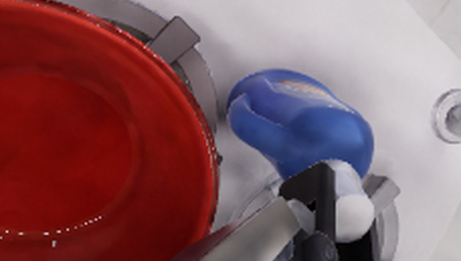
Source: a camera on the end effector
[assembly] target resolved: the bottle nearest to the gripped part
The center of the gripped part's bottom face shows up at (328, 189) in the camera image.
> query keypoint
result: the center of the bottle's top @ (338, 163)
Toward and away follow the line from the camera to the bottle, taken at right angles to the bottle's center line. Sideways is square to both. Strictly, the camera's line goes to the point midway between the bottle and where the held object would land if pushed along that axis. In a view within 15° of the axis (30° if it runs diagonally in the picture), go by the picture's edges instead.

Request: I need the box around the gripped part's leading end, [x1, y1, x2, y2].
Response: [296, 158, 357, 218]
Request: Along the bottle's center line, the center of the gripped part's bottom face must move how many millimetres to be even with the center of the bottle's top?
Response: 14.4 mm
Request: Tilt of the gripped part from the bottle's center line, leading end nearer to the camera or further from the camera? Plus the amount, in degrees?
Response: 1° nearer
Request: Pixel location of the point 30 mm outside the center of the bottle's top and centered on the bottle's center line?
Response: (366, 192)
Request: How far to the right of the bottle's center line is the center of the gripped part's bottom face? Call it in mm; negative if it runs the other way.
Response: -10.2
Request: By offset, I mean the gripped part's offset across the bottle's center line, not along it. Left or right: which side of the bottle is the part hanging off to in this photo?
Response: left
